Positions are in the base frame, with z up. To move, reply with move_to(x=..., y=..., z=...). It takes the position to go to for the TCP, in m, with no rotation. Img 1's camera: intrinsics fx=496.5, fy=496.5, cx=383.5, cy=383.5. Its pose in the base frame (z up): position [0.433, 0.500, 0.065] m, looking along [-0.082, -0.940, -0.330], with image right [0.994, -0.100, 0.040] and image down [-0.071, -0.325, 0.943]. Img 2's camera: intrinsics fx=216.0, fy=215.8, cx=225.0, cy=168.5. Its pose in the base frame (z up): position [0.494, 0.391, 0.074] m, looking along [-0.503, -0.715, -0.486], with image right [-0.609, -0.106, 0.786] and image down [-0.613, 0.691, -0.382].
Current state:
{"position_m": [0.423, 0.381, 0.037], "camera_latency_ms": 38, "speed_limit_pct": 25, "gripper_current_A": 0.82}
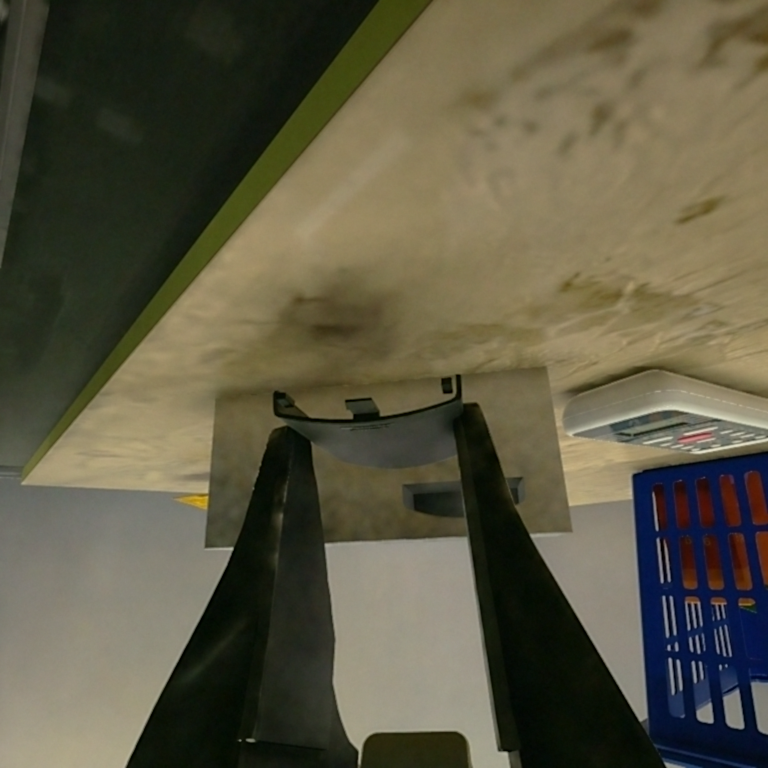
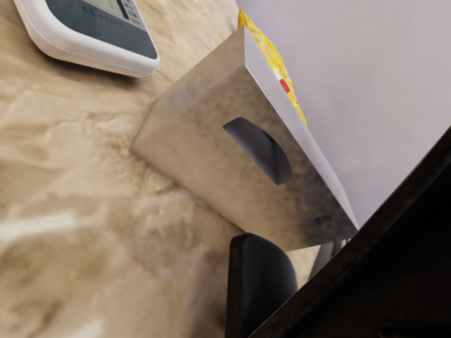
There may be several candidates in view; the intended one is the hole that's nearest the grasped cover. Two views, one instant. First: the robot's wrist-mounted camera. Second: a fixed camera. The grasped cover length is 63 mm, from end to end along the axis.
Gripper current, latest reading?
0.82 A
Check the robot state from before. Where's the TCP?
[0.423, 0.381, 0.037]
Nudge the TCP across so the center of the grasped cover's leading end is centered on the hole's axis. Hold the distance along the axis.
move_to(x=0.439, y=0.382, z=0.048)
